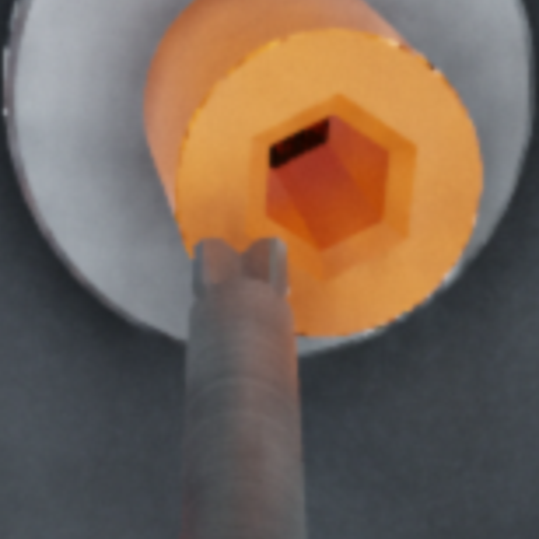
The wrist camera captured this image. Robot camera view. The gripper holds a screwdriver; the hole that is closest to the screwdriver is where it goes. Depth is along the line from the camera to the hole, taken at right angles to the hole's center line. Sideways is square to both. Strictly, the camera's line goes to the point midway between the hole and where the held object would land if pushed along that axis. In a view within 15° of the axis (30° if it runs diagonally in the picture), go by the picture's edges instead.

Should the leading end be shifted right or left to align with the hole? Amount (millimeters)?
Right, 10 mm

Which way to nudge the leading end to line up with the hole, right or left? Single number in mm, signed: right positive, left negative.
+10
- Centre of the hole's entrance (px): (331, 189)

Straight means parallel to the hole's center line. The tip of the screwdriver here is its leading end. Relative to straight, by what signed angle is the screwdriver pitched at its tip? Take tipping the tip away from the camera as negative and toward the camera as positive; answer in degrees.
+7°

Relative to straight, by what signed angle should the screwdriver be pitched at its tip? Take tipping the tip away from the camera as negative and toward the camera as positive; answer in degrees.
-7°
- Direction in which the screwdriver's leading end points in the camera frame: [-0.06, -0.62, 0.78]
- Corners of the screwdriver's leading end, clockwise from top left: (196, 229), (283, 228), (284, 304), (199, 305)
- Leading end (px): (241, 267)

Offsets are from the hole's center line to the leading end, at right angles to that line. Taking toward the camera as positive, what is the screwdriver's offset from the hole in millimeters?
-1 mm

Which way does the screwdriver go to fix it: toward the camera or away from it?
Toward the camera, 1 mm.

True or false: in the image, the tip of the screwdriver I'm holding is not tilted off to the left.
True
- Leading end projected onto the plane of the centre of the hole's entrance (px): (234, 253)
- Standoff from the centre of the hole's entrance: 4 mm
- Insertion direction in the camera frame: [-0.19, -0.45, 0.87]

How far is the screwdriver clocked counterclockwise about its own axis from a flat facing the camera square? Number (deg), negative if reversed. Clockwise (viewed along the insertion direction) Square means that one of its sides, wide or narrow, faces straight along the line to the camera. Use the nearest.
+1
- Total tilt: 13°
